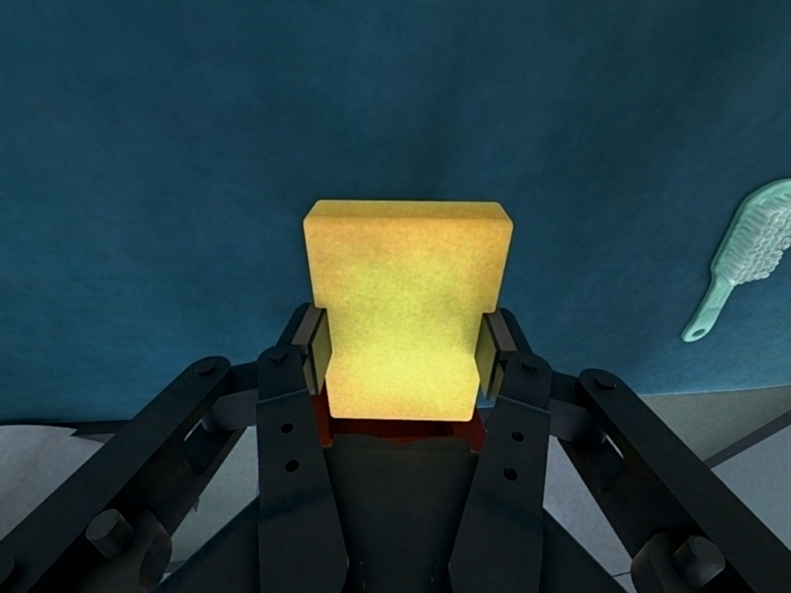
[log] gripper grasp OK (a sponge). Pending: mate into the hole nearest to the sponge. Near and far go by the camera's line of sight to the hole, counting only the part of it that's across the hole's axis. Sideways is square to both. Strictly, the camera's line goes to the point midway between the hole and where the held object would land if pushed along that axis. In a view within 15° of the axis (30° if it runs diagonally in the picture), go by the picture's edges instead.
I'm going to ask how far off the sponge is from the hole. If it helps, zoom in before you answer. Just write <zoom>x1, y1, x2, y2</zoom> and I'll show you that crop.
<zoom>180, 120, 610, 550</zoom>
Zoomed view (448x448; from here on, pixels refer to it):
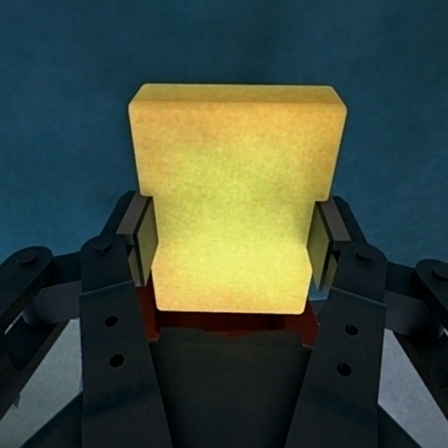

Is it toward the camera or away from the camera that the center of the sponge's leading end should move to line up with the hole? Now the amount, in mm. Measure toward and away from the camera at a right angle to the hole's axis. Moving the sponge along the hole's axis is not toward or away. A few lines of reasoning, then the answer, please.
Leading end at [230, 295], hole at [221, 310]
Gap along the axis ≈ 16.0 mm
Pushed straight in, it lands at [220, 312]
Its miss has a component of 2.1 px toward the camera
Scale that way ≈ 1.71 px/mm
Offset = 2.1 / 1.71 = 1.2 mm
Answer: away, 1.2 mm

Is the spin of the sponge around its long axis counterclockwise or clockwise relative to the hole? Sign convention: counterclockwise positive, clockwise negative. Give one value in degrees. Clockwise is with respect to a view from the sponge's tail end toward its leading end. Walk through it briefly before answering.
Across its leading end, its midline runs from [161, 294] to [300, 297]
Matched to the hole, that would run from [159, 307] to [296, 284]
So it's rolled about 13° clockwise
Answer: -13

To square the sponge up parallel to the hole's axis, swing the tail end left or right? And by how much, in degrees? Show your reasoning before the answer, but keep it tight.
Leading end at [230, 295]
50 mm back along its center line: [230, 214]
If it were straight, that would be at [268, 226]
The difference has a component of 39.1 px left
At about 2.54 px/mm, that's 39.1 / 2.54 = 15.4 mm
Its tail end leans asin(15.4 / 50) = 18° that way, so its leading end points right
Answer: right, 18 degrees

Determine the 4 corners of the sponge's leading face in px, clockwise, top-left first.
[164, 277], [297, 280], [303, 315], [156, 311]

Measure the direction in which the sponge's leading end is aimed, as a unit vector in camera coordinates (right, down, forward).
[0.01, 0.83, 0.56]
